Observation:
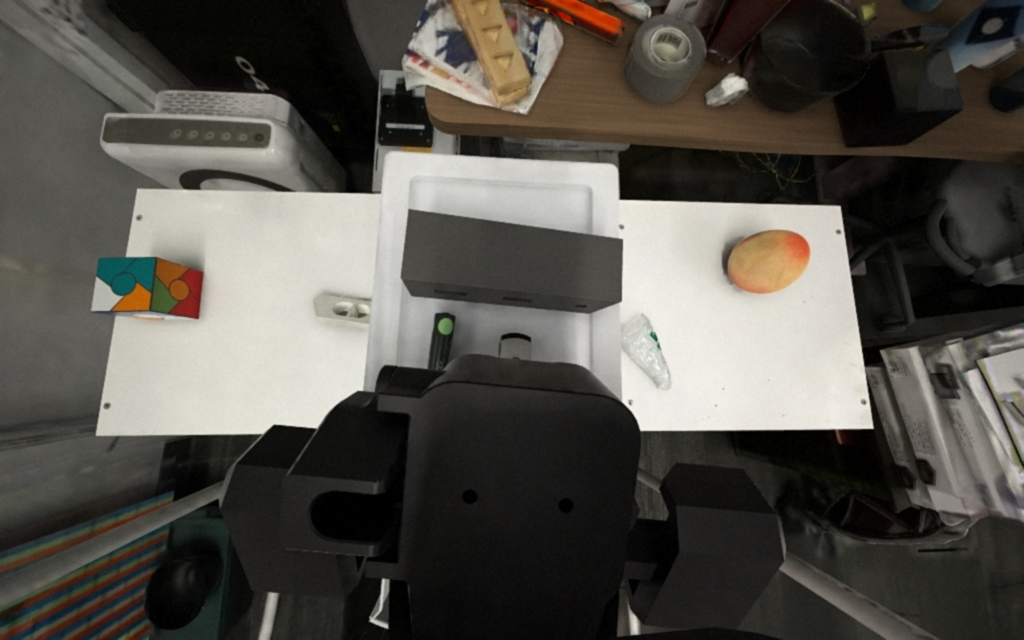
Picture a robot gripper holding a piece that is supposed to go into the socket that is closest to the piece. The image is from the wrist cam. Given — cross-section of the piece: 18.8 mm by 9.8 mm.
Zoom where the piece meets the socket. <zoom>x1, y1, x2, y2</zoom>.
<zoom>470, 280, 570, 380</zoom>
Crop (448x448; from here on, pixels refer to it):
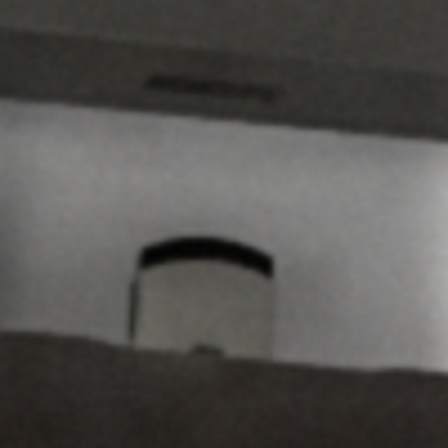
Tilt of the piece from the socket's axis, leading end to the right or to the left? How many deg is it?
1° left
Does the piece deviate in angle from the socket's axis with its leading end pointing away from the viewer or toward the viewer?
Away
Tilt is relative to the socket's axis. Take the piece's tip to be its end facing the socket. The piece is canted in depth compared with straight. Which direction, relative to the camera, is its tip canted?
Away from the camera
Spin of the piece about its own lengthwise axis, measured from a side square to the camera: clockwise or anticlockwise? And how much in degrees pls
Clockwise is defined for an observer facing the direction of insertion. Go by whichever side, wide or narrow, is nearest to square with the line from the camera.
9° clockwise
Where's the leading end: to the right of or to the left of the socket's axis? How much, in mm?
0 mm
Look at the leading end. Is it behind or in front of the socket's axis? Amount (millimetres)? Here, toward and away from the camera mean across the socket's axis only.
Unclear from this view: somewhere between 7 mm in front and 7 mm behind. I'd look again from closer, or from another side.
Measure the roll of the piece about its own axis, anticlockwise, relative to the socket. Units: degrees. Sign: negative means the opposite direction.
2
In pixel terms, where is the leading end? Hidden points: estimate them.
(205, 242)
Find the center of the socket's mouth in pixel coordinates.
(214, 88)
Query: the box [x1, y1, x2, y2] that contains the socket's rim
[141, 74, 290, 102]
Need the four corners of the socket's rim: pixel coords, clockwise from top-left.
(152, 74), (290, 88), (273, 102), (141, 88)
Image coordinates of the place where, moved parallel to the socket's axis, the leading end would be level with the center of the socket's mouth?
(215, 86)
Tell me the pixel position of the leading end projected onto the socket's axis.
(204, 243)
